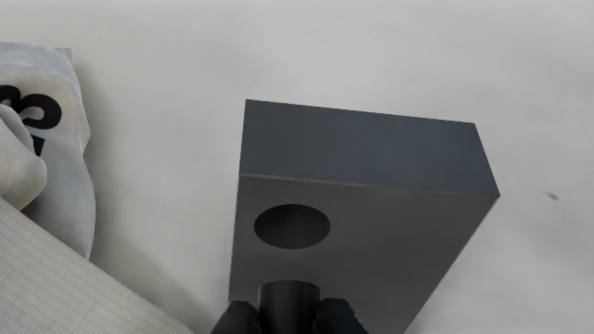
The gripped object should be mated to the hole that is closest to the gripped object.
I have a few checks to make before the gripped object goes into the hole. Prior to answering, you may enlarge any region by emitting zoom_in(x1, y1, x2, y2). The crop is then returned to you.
zoom_in(180, 124, 390, 334)
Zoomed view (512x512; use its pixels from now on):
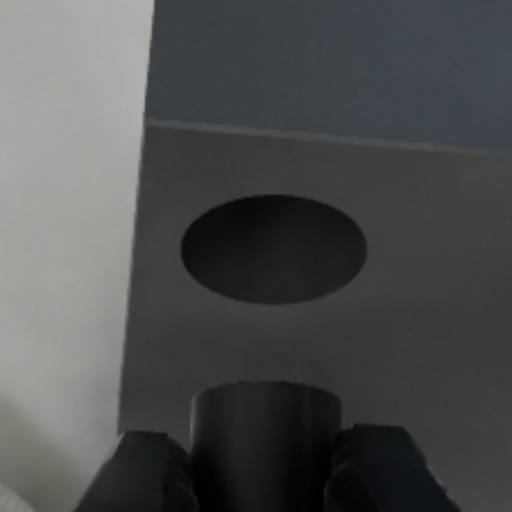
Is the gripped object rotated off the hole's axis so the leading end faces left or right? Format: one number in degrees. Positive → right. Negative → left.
1
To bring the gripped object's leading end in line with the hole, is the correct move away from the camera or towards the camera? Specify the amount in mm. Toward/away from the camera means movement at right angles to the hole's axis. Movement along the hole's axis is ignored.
2.6 mm towards
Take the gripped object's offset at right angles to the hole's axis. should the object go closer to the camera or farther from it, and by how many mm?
closer to the camera, 2.6 mm
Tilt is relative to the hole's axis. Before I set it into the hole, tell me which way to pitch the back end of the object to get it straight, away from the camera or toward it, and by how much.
Toward the camera by 14°
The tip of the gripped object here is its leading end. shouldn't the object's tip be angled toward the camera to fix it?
no
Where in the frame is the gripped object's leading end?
[267, 400]
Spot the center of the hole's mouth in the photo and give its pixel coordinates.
[273, 252]
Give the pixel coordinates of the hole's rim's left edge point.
[180, 252]
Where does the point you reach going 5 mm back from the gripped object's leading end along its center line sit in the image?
[266, 453]
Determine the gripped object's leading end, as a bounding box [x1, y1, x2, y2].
[192, 379, 342, 419]
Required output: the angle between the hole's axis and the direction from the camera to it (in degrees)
54
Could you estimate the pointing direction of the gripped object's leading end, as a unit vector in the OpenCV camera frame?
[0.01, -0.88, 0.48]
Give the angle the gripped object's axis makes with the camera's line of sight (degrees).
75
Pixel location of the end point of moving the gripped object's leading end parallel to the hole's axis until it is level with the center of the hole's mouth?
[268, 267]
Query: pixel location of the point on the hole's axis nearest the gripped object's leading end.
[274, 386]
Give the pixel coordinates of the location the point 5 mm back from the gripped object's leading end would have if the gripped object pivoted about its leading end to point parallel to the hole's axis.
[267, 448]
